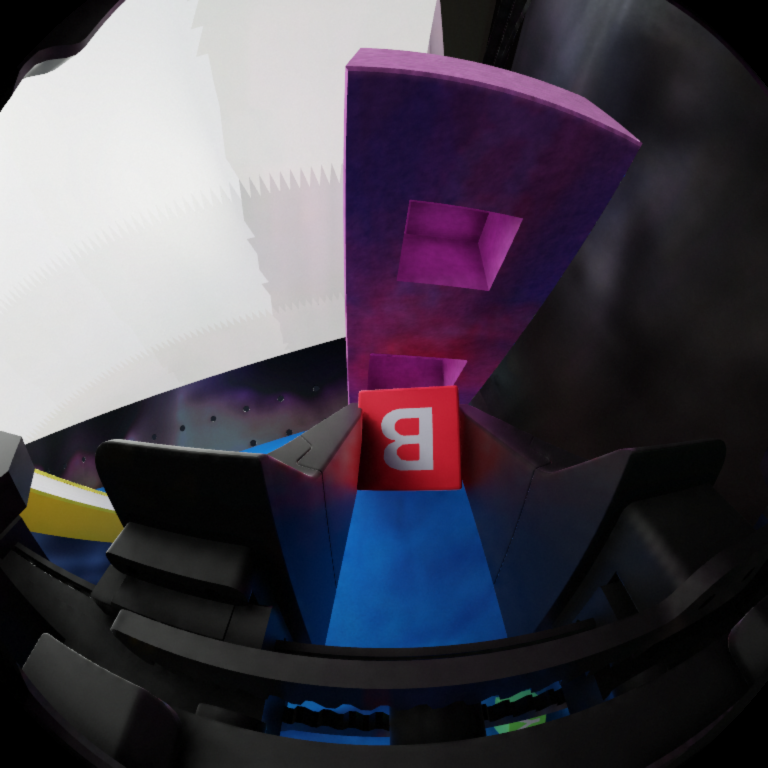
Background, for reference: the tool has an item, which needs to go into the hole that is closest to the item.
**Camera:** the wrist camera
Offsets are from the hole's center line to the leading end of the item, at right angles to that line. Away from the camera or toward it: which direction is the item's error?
Toward the camera.

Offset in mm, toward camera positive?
2.4 mm

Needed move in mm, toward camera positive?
-2.4 mm

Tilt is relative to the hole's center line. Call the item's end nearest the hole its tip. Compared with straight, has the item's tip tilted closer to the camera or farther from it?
Closer to the camera.

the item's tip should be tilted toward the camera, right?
no
